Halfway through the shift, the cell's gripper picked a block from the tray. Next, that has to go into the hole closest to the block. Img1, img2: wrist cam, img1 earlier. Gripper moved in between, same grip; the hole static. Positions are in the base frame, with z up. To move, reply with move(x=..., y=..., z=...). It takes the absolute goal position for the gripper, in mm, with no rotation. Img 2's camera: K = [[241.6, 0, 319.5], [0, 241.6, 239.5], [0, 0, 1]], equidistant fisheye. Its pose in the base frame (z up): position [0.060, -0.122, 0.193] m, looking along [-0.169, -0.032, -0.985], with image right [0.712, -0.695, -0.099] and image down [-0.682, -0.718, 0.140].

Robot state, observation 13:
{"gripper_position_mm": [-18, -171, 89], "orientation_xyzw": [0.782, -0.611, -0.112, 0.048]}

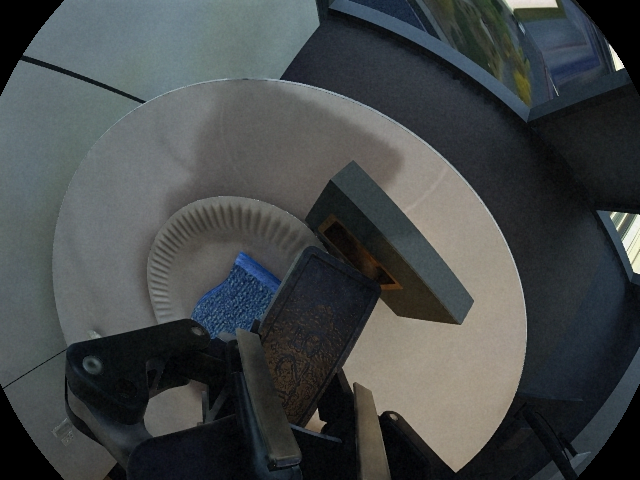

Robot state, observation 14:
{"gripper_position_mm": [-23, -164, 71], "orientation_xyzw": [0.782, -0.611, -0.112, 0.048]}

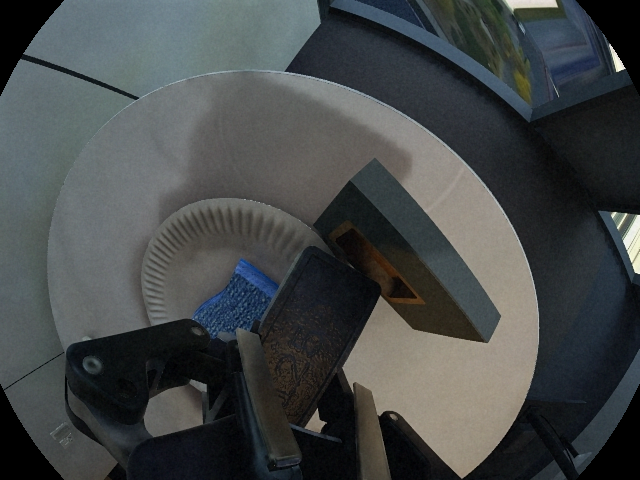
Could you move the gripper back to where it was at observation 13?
move(x=-18, y=-171, z=89)

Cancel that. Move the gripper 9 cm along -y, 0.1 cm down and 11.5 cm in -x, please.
move(x=-138, y=-254, z=70)
